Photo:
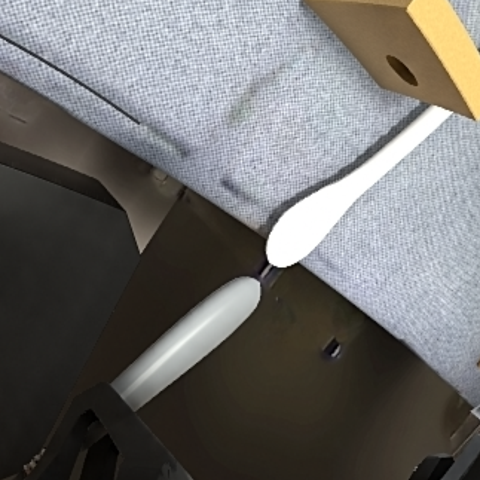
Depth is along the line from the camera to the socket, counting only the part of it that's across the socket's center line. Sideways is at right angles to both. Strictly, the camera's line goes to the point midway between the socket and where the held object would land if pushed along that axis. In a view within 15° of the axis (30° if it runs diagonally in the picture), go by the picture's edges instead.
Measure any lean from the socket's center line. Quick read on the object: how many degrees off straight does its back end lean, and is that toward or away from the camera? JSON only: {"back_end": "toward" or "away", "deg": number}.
{"back_end": "toward", "deg": 23}
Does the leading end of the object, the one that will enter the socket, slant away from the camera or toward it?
away
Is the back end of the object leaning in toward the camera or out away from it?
toward
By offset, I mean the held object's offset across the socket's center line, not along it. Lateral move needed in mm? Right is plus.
-4.6 mm
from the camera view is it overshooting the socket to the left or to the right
to the right
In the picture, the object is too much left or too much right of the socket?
Too much right
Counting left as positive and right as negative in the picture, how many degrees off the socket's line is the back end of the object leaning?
11°
